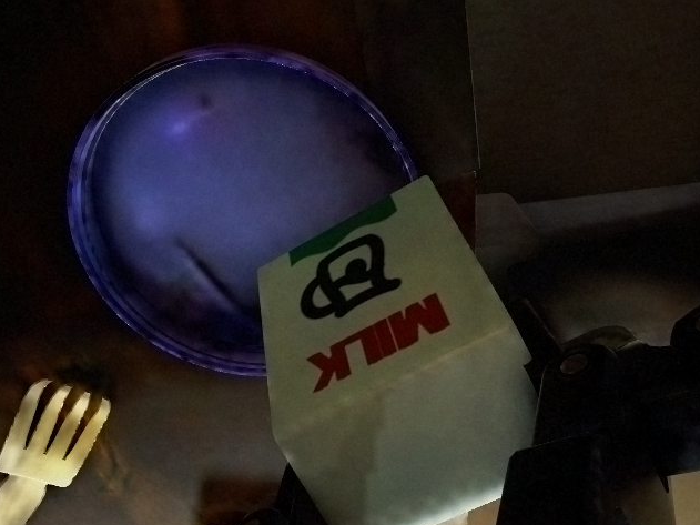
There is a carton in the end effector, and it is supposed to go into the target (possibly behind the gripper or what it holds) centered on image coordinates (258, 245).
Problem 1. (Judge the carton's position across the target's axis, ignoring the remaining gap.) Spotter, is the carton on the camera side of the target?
No
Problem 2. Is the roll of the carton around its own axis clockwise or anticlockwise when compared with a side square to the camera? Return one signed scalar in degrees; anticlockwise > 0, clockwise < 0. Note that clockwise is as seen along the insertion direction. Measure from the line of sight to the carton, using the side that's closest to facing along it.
12.8
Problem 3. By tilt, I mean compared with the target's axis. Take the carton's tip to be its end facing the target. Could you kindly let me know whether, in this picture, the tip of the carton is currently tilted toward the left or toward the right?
The tip is tilted toward the left.
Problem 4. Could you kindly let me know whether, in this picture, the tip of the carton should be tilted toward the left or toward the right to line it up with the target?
The tip should be tilted toward the right.
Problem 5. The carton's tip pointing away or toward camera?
toward
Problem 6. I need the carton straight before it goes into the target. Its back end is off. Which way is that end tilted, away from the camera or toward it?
Away from the camera.
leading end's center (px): [383, 284]
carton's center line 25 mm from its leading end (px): [402, 345]
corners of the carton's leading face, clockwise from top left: [256, 267], [430, 168], [491, 298], [348, 370]
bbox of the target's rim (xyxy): [73, 61, 421, 373]
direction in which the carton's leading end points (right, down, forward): [-0.20, -0.73, 0.66]
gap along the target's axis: 7.3 mm
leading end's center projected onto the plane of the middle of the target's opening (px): [380, 272]
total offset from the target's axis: 35.6 mm
